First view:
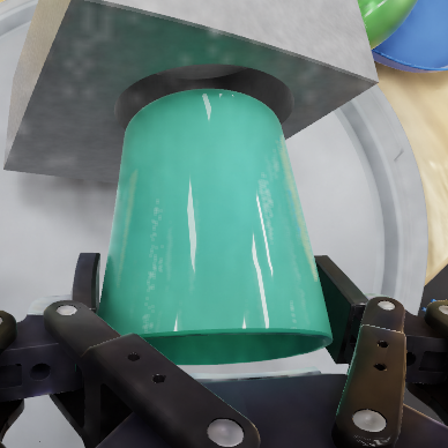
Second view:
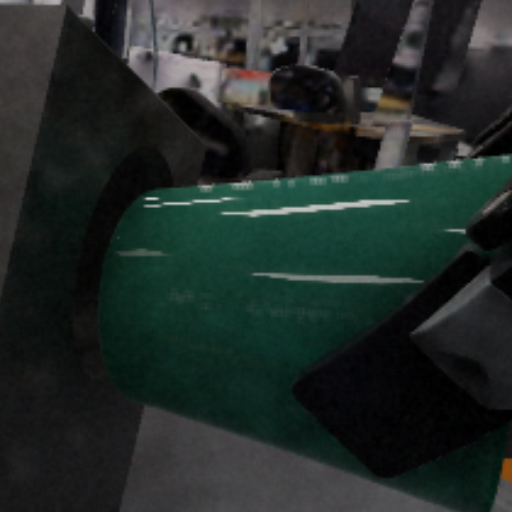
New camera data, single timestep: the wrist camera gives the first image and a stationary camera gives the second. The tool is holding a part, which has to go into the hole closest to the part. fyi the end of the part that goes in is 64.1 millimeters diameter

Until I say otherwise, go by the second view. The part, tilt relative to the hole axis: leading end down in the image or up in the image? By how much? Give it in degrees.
6 degrees down
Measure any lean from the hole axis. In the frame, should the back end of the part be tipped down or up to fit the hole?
down
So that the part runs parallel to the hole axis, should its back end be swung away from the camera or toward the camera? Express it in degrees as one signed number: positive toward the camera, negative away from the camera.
-4
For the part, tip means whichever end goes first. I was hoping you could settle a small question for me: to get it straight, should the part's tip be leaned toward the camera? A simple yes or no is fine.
Yes
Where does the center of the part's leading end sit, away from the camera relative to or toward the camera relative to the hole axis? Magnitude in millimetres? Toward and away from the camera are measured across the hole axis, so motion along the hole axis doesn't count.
3.5 mm away
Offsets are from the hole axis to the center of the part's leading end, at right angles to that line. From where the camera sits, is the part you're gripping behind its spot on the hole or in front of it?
Behind
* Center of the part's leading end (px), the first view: [204, 129]
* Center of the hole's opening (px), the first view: [204, 112]
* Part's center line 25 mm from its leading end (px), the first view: [207, 189]
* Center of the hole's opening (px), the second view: [130, 264]
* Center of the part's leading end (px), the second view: [140, 291]
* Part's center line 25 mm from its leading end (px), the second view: [228, 303]
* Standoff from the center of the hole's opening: 3.5 mm
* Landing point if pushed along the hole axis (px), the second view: [129, 288]
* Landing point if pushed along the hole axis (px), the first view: [203, 121]
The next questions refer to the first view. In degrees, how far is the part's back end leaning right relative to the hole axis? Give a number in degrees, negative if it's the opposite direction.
0
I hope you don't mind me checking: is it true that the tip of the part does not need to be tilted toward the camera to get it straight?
No
